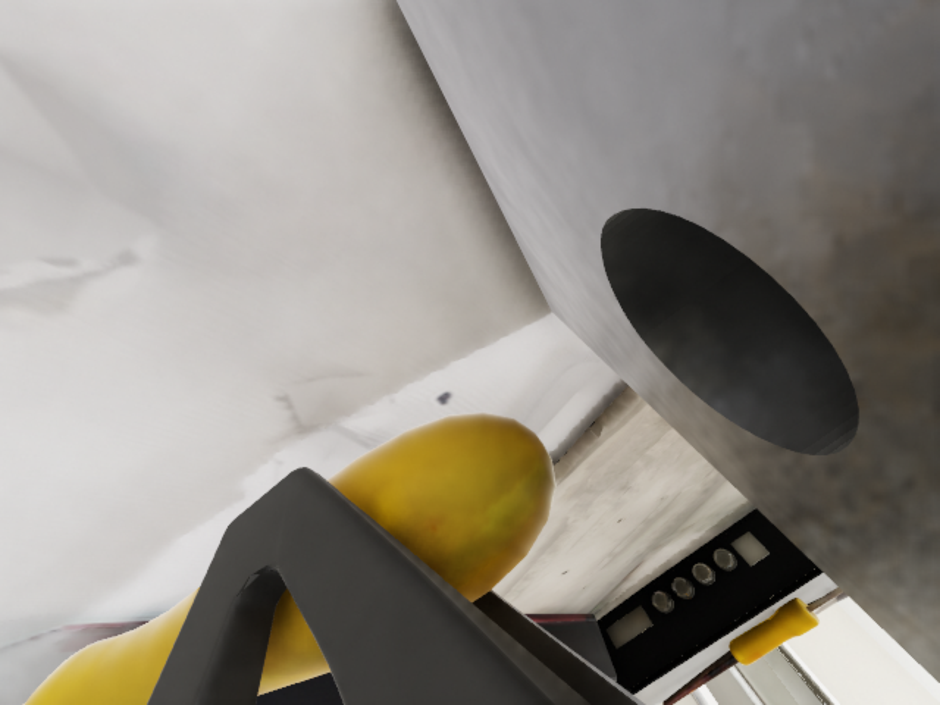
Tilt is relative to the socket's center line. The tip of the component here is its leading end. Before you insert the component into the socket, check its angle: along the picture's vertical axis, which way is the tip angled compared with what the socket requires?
Down
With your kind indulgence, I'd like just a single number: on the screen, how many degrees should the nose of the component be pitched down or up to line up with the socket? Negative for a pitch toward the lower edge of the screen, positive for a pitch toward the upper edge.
+4.9°
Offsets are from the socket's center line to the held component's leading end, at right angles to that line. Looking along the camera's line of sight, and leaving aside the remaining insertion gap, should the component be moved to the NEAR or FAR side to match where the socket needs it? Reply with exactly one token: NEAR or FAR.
NEAR
